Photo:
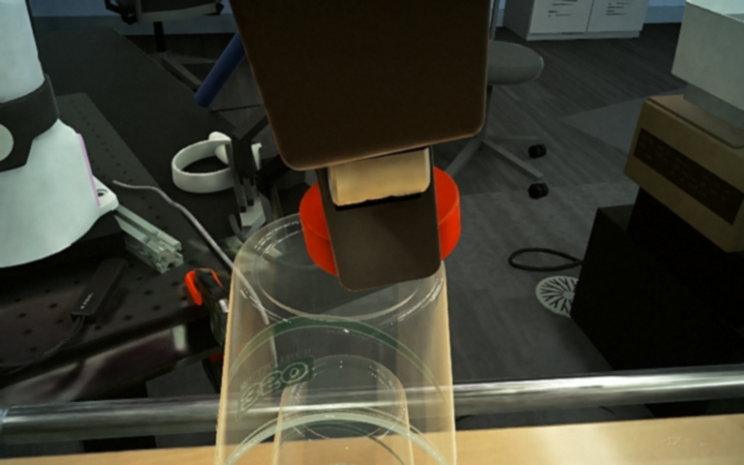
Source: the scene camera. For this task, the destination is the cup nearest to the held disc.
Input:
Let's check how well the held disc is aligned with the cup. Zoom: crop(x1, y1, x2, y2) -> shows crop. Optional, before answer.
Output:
crop(100, 25, 540, 465)
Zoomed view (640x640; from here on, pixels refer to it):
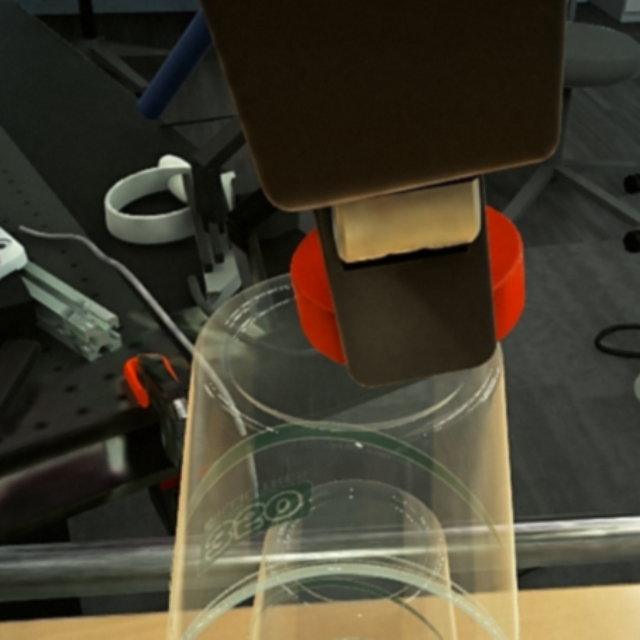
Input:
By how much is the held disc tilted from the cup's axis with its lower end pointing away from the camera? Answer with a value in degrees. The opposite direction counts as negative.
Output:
2.9
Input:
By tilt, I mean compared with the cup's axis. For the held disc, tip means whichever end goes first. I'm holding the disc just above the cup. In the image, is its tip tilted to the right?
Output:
Yes
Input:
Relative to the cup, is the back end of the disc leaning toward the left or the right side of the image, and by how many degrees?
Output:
Toward the left side, 9.0 degrees
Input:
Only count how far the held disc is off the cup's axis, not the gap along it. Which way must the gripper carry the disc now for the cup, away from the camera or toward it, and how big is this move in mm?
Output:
Toward the camera, 1.5 mm.
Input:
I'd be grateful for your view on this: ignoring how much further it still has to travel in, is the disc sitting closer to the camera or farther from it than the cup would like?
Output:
farther
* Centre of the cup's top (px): (349, 353)
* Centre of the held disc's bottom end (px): (412, 302)
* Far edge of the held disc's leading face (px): (410, 243)
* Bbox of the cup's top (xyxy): [225, 289, 470, 433]
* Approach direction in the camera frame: [-0.04, 0.84, 0.54]
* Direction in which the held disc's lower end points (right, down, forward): [0.12, 0.81, 0.57]
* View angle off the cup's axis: 54.2°
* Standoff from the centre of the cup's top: 9.7 mm
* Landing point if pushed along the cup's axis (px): (409, 350)
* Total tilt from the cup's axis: 9.4°
